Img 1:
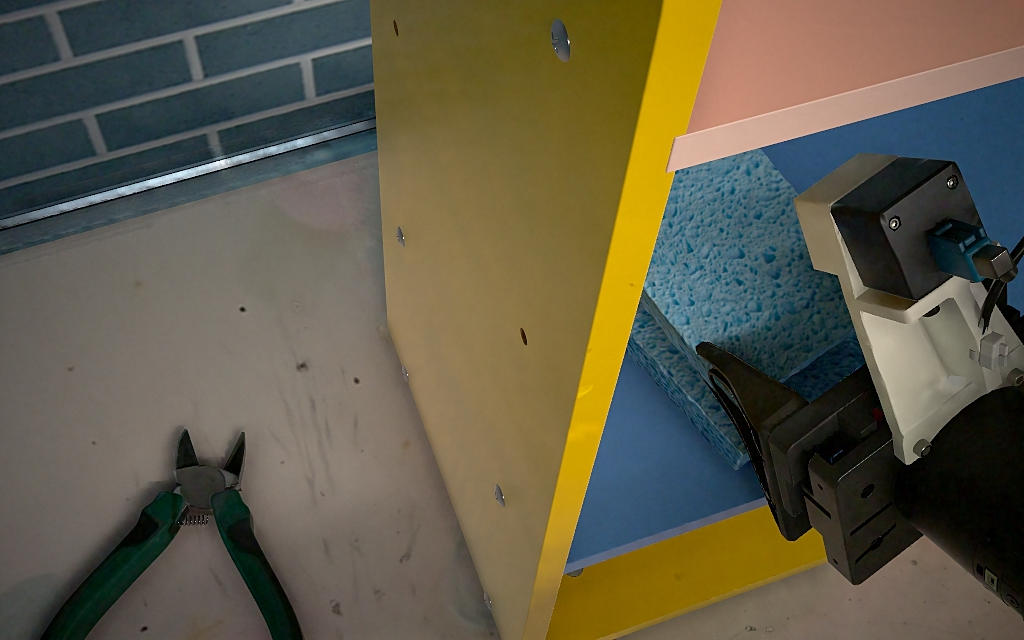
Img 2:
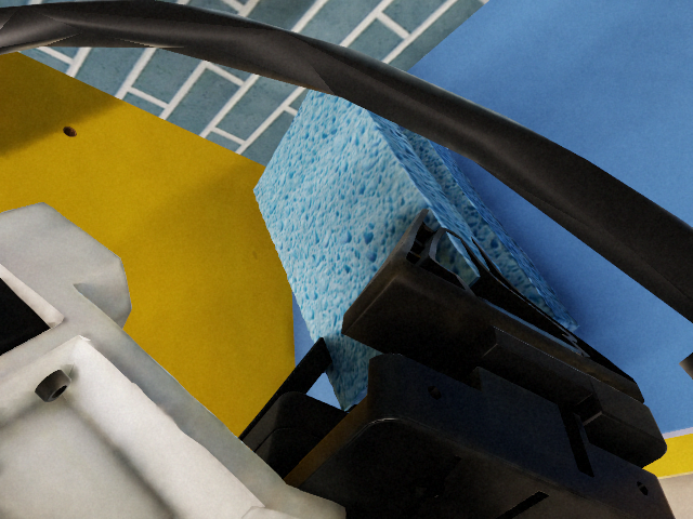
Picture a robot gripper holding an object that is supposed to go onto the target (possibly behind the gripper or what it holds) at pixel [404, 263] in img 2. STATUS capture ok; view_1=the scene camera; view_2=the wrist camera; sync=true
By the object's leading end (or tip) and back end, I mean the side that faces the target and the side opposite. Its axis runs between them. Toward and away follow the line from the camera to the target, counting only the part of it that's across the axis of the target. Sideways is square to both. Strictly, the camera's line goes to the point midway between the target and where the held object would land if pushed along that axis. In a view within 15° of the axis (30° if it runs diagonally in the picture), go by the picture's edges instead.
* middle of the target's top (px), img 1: (711, 299)
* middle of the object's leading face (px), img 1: (712, 250)
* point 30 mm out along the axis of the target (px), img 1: (725, 260)
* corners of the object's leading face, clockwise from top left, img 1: (548, 190), (692, 94), (882, 313), (733, 421)
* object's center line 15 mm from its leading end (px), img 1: (718, 236)
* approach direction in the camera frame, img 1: [-0.05, 0.49, 0.87]
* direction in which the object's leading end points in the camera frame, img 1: [0.00, 0.33, 0.94]
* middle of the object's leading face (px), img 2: (363, 226)
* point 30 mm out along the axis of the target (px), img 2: (351, 242)
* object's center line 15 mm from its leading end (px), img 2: (332, 221)
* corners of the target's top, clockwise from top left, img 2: (411, 115), (558, 316), (396, 445), (313, 231)
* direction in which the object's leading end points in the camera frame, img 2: [0.78, 0.09, 0.62]
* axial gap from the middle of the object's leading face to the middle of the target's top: 23 mm
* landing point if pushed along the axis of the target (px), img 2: (401, 243)
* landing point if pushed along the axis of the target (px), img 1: (702, 280)
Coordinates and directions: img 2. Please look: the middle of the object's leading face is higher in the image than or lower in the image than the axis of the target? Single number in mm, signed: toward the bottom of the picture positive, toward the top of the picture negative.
-7
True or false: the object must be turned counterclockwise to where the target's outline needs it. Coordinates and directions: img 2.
True
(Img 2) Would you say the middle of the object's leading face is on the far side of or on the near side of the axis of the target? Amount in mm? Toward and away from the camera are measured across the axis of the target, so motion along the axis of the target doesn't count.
far side, 6 mm
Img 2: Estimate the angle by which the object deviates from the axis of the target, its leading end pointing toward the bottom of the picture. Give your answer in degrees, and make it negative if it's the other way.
-10
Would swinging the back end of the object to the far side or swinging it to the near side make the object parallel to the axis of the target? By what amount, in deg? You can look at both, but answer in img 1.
far side, 11°
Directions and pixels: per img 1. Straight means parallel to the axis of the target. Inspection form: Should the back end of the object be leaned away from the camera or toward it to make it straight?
The back end should be leaned 11° away from the camera.
